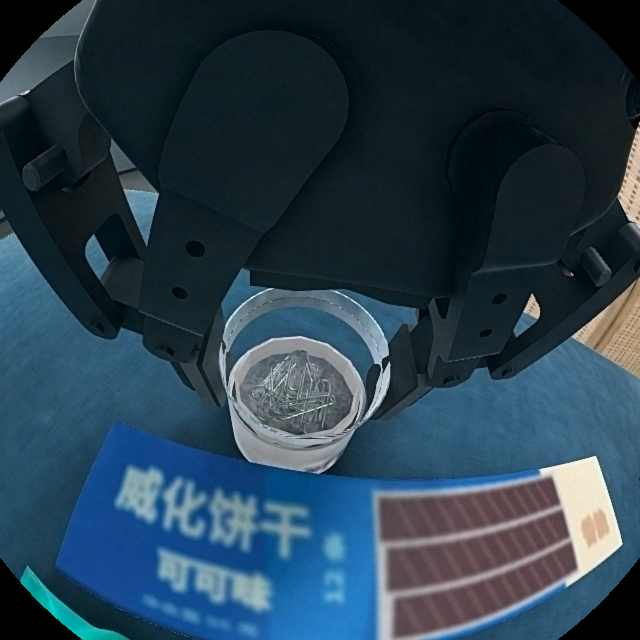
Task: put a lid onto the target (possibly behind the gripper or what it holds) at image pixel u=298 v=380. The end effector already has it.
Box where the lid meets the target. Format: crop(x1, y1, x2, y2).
crop(170, 250, 420, 500)
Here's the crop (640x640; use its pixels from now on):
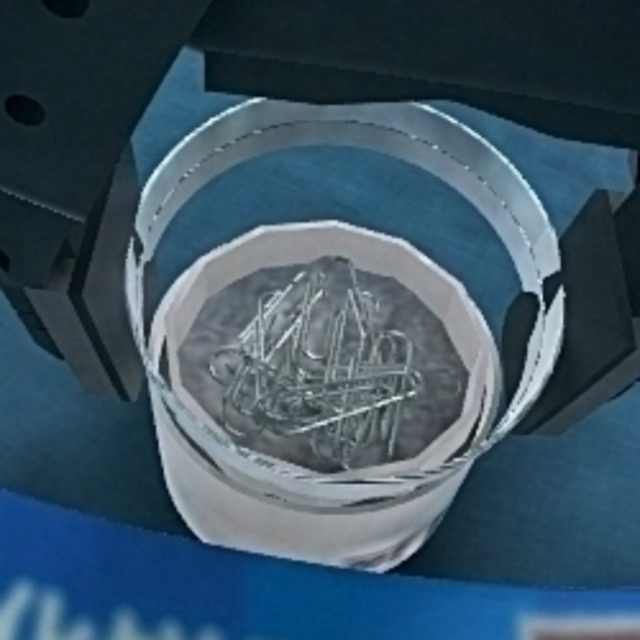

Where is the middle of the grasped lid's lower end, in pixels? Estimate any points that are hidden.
(340, 301)

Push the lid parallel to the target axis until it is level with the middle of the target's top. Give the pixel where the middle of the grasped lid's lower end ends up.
(335, 334)

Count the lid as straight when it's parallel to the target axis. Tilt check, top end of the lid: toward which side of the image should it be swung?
Left

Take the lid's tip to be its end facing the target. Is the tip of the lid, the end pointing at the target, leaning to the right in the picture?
No

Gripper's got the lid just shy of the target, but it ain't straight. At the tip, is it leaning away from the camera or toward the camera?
Away

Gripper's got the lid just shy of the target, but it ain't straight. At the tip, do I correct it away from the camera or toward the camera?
Toward
